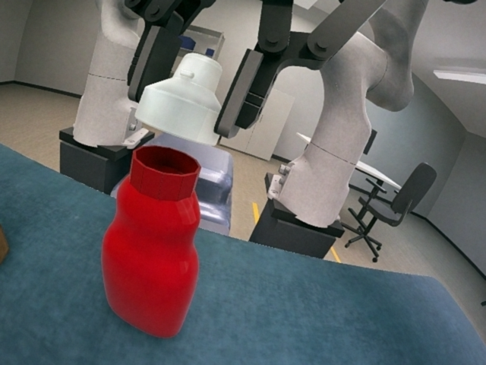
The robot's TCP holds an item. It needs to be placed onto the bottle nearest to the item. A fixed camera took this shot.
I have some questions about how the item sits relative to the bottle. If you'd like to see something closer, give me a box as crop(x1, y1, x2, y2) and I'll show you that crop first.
crop(60, 30, 270, 240)
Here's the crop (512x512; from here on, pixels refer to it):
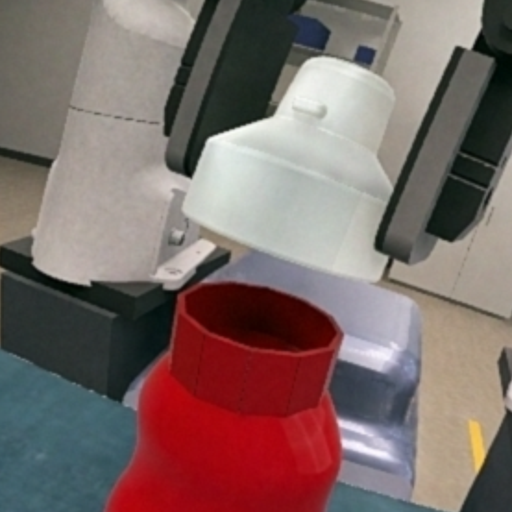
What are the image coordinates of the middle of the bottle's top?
[261, 314]
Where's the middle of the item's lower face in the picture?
[280, 243]
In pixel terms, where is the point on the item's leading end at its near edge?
[278, 258]
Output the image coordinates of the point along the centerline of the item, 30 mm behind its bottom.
[340, 101]
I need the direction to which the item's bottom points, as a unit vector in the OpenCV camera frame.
[-0.39, 0.89, 0.21]
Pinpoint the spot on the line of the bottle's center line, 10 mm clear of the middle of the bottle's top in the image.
[272, 268]
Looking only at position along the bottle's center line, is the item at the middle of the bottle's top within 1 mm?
no
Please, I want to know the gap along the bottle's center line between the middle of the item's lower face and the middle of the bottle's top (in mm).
15.3 mm
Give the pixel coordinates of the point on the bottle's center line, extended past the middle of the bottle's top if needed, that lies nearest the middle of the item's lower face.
[279, 243]
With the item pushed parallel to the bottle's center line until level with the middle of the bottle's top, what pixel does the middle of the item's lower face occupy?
[262, 314]
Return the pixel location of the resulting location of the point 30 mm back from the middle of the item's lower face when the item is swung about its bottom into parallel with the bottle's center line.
[327, 94]
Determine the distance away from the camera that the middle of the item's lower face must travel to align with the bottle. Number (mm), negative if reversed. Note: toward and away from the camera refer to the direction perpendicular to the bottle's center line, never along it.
0.2
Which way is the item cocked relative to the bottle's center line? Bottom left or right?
left
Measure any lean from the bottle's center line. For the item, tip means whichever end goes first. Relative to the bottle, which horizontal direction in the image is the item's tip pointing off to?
Left
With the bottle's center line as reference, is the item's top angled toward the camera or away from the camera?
away
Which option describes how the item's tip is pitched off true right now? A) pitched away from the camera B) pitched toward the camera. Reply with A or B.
B
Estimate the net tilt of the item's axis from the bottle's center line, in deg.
9 degrees
